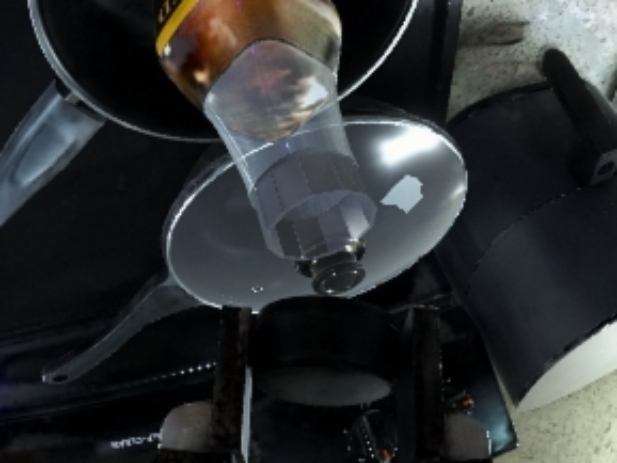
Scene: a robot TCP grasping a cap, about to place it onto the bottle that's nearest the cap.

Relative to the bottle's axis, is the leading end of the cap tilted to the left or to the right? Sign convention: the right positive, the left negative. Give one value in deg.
19
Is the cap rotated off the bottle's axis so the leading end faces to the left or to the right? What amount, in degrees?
19° right
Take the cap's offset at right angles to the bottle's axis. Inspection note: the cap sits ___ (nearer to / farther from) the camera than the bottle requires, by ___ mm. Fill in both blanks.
Farther from, 4.7 mm
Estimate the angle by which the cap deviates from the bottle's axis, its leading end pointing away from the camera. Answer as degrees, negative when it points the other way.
5
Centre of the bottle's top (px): (322, 227)
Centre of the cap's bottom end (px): (328, 323)
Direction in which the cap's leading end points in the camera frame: [0.05, -0.75, 0.66]
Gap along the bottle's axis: 0.0273 m
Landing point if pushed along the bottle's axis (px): (301, 243)
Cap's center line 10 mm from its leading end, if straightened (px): (340, 355)
